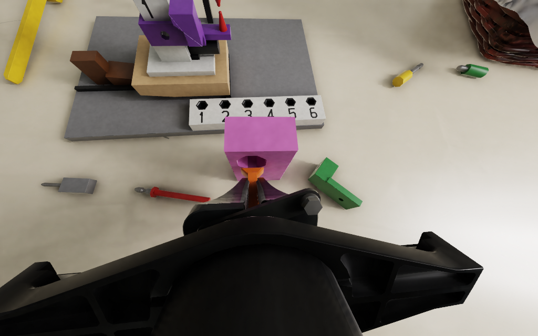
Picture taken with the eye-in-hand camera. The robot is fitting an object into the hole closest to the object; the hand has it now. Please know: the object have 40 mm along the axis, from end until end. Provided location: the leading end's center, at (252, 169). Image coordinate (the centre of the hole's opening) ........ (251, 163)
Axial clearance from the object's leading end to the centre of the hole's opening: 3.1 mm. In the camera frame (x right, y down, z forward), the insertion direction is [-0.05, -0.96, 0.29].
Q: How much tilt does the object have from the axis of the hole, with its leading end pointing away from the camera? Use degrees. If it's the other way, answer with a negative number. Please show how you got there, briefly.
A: If it were straight, the object would be seen about 74° from end-on
It's seen about 71° from end-on
Its rear end leans 74 - 71 = 3° towards the camera, so its leading end points away from the camera
Final answer: 3

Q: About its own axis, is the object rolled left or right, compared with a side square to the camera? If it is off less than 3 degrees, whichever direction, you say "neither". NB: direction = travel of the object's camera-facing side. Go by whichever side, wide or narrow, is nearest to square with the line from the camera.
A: neither
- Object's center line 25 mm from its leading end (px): (253, 199)
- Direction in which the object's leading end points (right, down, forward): [-0.06, -0.94, 0.33]
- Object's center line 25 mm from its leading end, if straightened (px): (252, 199)
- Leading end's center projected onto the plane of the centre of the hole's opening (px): (252, 166)
